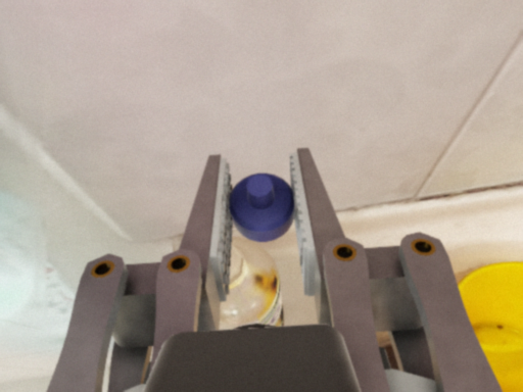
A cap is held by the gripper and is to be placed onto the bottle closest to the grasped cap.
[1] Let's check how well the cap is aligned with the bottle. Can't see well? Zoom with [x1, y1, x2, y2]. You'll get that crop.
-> [140, 110, 380, 350]
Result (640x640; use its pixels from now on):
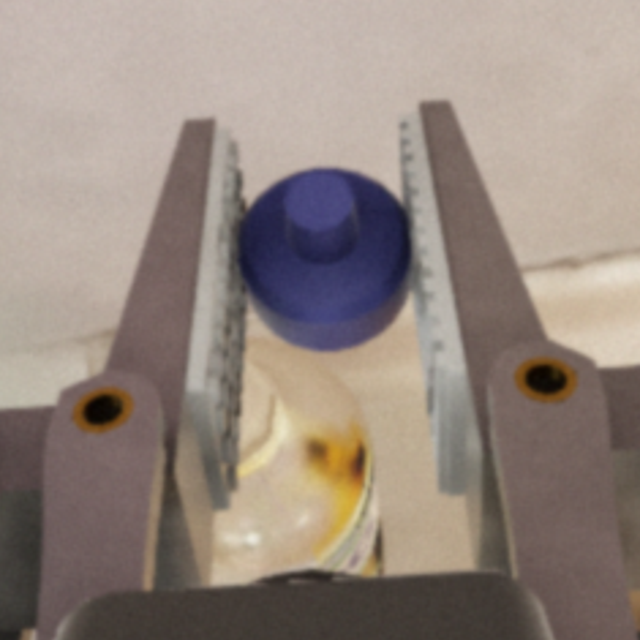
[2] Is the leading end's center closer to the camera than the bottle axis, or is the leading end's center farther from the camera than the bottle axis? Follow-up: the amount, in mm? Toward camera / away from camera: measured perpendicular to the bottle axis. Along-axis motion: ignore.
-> Farther, 0.4 mm
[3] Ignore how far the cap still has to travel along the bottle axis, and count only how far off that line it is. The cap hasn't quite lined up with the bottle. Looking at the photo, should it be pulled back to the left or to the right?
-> It should be pulled back to the left.
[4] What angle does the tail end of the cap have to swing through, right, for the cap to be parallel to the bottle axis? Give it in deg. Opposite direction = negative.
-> -1
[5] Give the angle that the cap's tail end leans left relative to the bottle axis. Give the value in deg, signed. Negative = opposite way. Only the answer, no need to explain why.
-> -1
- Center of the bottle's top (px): (218, 405)
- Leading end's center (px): (328, 273)
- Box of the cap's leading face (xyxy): [245, 201, 412, 351]
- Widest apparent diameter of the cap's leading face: 168 px
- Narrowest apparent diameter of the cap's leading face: 150 px
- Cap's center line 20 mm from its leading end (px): (319, 207)
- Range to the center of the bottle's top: 19.1 cm
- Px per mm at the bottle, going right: 5.6
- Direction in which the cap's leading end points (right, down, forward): [0.06, 0.47, 0.88]
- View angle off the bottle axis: 19°
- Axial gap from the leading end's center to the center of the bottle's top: 38.8 mm
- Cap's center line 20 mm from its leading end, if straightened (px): (318, 211)
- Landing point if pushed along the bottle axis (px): (342, 359)
